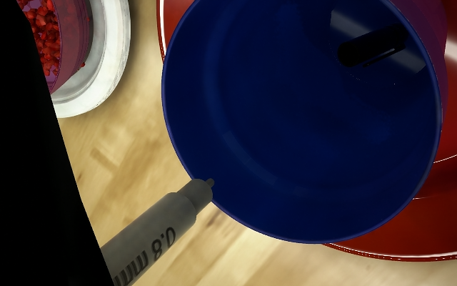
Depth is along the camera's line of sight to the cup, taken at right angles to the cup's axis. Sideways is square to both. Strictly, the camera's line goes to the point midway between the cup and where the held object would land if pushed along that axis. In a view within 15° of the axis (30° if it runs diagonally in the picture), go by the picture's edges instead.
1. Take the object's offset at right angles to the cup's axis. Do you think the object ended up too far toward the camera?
No
